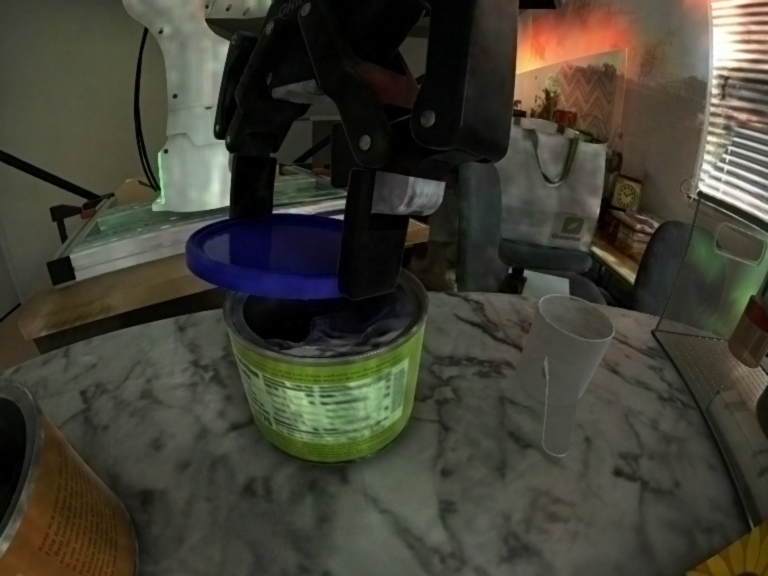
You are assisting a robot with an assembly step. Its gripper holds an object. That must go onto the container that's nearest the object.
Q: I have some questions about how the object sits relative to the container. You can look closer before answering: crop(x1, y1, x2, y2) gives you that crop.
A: crop(60, 106, 530, 576)
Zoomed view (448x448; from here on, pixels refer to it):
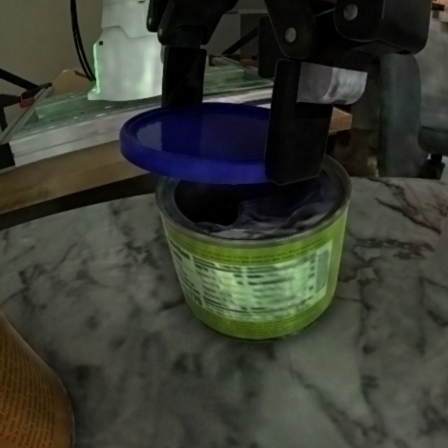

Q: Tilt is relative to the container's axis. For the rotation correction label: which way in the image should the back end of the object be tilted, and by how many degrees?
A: Left, 6°

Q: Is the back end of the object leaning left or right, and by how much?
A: Right, 6°

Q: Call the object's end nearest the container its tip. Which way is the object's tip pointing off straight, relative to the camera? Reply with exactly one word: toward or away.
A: toward

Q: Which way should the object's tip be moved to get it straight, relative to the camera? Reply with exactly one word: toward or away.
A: away

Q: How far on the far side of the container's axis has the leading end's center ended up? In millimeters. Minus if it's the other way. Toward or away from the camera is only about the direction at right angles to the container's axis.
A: 8.3

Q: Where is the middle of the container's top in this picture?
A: (252, 176)

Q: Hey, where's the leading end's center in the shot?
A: (222, 140)

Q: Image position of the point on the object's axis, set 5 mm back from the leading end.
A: (223, 129)

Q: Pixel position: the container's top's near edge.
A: (263, 242)

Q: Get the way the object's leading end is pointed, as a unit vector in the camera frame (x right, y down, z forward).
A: [-0.14, 0.91, 0.39]

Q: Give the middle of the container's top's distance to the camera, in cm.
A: 13.5 cm

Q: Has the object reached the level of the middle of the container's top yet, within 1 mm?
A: No

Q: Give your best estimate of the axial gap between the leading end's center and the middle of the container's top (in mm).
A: 13.8 mm

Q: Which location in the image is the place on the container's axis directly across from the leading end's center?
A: (251, 147)

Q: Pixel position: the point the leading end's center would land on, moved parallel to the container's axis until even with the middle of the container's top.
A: (225, 169)

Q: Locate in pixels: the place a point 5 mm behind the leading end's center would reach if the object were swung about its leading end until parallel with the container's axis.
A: (222, 129)
